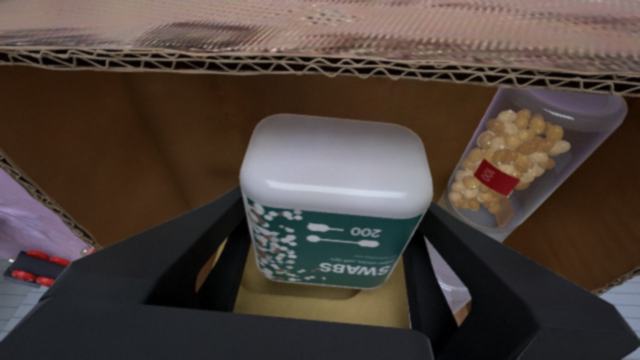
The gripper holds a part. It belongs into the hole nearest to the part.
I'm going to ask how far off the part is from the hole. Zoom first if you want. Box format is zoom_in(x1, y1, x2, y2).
zoom_in(190, 50, 500, 360)
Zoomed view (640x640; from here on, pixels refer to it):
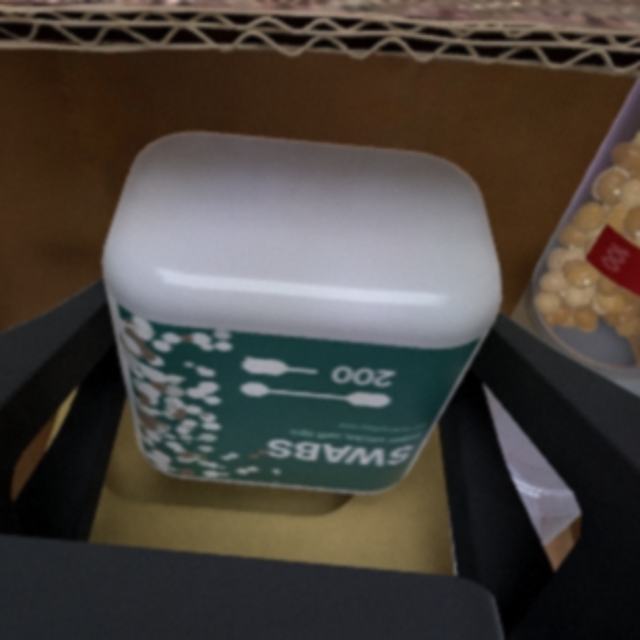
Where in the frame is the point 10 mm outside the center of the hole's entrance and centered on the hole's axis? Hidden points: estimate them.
(230, 405)
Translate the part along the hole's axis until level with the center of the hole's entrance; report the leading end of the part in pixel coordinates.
(276, 423)
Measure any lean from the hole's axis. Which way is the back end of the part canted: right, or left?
It's canted right.
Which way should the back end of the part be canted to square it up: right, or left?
It should be canted left.
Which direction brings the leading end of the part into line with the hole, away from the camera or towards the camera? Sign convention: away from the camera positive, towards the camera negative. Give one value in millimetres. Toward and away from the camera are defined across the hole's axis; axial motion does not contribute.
-0.1
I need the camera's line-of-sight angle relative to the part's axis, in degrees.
30 deg
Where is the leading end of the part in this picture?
(277, 401)
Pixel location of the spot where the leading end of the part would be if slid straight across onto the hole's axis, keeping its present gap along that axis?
(230, 403)
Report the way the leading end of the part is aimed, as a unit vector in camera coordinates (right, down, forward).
[-0.07, 0.66, 0.75]
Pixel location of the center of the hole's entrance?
(232, 425)
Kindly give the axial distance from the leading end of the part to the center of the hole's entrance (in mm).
11.0 mm
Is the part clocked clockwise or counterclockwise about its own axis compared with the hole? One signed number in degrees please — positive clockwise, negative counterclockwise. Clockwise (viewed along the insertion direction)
-1
